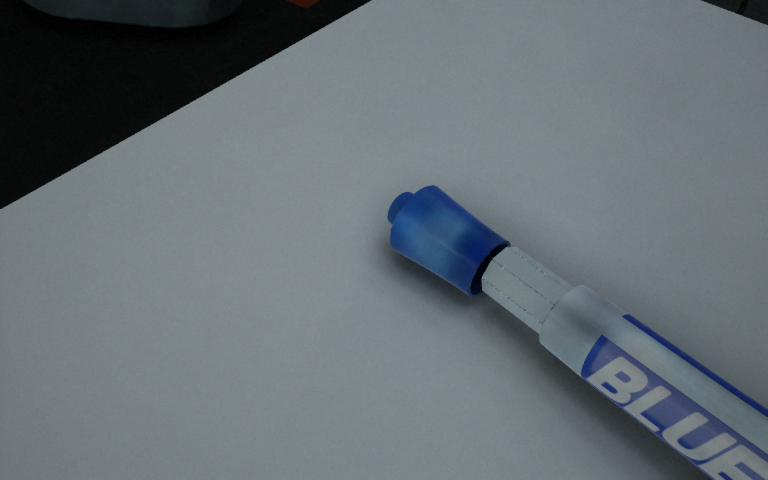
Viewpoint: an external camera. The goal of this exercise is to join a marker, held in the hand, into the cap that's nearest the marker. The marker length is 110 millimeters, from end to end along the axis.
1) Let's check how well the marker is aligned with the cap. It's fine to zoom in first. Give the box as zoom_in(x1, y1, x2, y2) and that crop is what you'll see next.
zoom_in(410, 160, 690, 440)
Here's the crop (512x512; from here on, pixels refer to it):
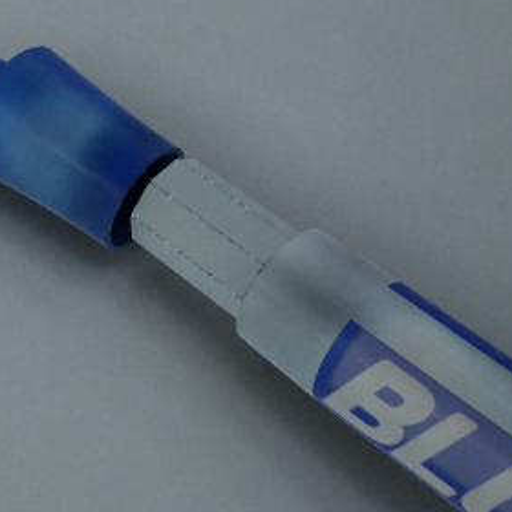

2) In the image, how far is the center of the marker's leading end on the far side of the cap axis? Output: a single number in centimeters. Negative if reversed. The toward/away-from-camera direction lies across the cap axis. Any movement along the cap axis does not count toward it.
-0.06

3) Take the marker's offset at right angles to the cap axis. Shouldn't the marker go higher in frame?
No

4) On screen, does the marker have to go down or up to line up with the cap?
Down

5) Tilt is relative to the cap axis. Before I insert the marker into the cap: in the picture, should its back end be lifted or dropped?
Lifted

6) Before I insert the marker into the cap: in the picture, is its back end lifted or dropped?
Dropped

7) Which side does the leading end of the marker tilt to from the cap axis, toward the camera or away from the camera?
away

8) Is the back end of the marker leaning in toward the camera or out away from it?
toward

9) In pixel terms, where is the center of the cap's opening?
[145, 199]

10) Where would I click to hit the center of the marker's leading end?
[164, 199]

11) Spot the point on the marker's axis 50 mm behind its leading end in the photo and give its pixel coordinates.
[502, 446]

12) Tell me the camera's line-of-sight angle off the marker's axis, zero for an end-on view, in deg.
65 deg

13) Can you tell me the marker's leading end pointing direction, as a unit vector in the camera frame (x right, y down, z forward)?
[-0.66, -0.52, 0.53]

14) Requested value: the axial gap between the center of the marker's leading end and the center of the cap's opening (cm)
0.21 cm

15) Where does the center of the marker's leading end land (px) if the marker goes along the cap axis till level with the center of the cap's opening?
[150, 189]
